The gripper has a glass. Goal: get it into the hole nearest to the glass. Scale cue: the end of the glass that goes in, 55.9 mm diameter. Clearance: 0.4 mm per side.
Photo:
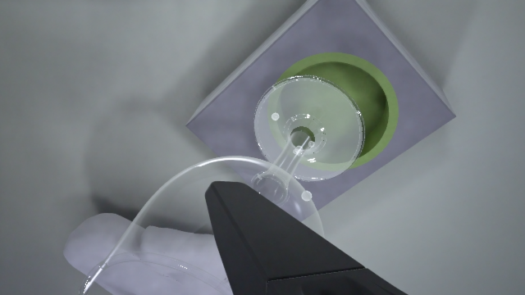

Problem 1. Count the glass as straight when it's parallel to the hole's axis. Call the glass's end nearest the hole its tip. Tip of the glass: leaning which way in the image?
Right
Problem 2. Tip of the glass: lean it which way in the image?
Left
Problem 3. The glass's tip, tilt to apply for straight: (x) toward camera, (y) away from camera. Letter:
x
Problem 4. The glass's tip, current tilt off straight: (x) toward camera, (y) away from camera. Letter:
y
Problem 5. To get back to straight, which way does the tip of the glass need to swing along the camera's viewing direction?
Toward the camera
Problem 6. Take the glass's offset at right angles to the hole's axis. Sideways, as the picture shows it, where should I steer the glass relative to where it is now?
Further right
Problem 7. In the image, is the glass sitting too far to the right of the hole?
No
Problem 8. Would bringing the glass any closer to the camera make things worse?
No
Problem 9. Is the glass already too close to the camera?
No
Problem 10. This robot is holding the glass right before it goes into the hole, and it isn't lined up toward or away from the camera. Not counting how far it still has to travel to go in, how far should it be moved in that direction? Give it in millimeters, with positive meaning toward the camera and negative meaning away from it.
+4.0 mm
